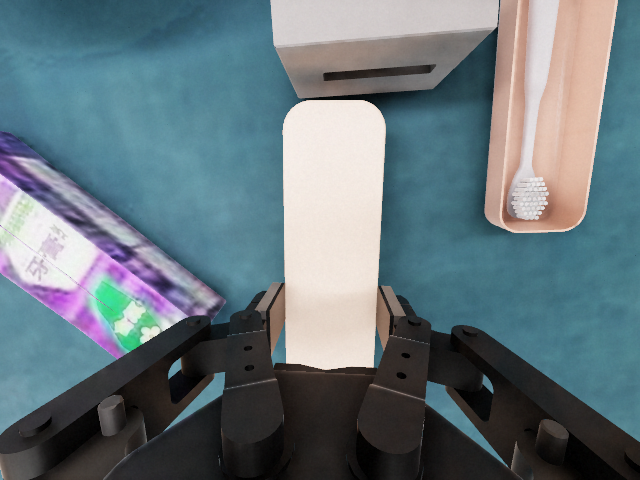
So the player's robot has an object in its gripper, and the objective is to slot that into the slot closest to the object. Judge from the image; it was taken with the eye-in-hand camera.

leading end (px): [334, 101]
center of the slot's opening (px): [377, 73]
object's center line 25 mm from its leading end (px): [333, 154]
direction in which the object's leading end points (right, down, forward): [0.01, -0.98, -0.19]
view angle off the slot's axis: 71°
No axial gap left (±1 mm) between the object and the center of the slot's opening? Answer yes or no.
no
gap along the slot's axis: 13.4 mm
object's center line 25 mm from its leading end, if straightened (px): [335, 154]
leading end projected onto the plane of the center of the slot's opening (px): [333, 71]
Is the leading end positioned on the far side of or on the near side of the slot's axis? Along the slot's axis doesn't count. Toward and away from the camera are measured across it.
near side
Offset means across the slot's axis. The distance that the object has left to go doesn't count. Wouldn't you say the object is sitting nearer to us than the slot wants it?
Yes
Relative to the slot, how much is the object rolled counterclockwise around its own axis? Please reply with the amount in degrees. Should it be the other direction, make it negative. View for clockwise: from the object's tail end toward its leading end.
0
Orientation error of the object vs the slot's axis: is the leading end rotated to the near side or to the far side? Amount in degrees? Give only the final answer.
1° to the far side
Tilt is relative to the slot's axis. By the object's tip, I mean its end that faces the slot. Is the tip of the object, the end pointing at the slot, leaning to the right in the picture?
Yes
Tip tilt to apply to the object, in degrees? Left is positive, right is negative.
+3°
